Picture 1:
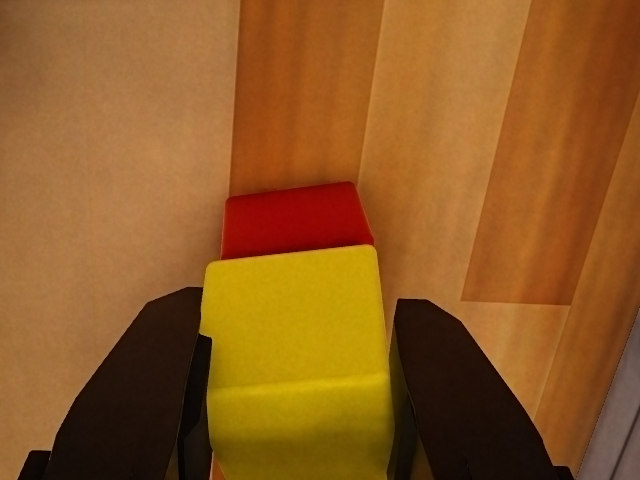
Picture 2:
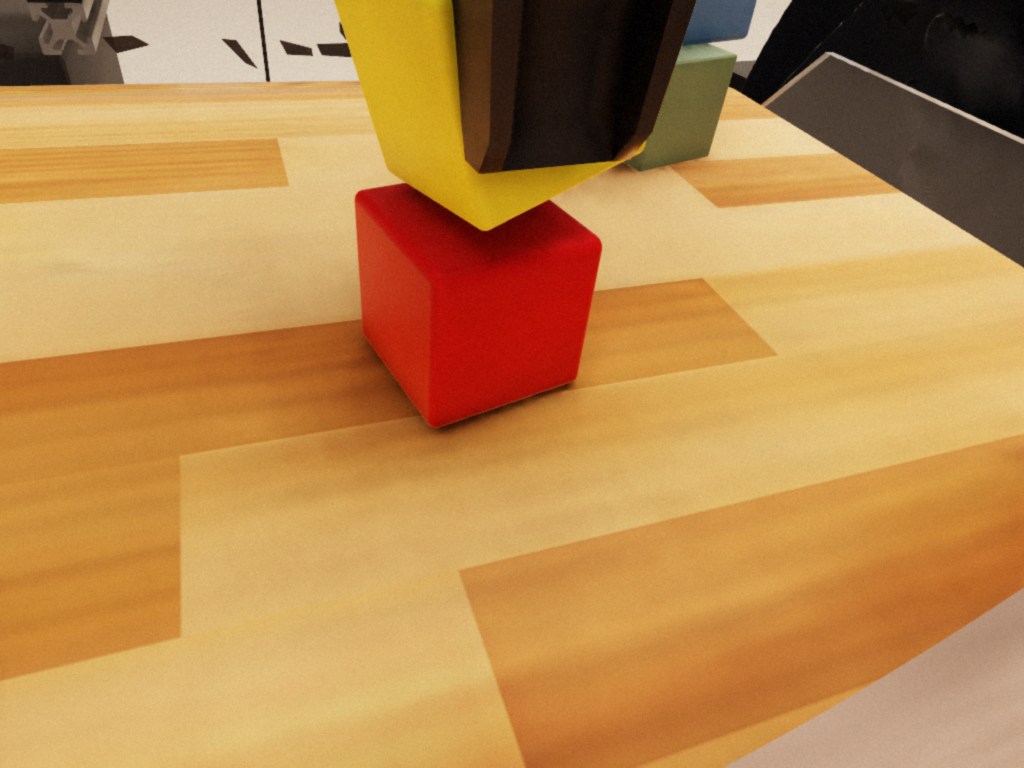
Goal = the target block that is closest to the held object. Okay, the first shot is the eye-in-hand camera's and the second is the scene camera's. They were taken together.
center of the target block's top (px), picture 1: [305, 312]
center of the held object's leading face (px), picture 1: [302, 305]
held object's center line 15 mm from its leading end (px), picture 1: [302, 370]
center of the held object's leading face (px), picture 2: [511, 164]
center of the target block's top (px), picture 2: [476, 212]
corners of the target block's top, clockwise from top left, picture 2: [350, 187], [507, 162], [607, 238], [435, 279]
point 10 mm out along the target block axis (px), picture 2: [480, 150]
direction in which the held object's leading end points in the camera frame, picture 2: [0.17, 0.73, 0.67]
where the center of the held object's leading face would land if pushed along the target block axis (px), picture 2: [507, 204]
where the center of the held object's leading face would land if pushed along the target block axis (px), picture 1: [299, 286]

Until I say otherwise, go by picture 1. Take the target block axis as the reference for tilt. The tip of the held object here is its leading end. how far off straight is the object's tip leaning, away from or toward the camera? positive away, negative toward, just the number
-14°

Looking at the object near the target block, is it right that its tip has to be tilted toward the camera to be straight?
No

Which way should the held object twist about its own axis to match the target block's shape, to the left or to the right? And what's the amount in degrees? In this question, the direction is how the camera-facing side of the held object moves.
3° right

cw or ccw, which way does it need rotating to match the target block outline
cw

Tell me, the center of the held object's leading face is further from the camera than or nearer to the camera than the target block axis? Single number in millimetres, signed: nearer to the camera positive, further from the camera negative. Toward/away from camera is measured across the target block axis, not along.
6.1

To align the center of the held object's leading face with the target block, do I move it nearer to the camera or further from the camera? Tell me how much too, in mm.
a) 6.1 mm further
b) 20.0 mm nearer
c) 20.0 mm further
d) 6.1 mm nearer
a

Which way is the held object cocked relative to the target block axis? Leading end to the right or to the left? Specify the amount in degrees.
6° right

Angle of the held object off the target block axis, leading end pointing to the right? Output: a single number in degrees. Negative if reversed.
6
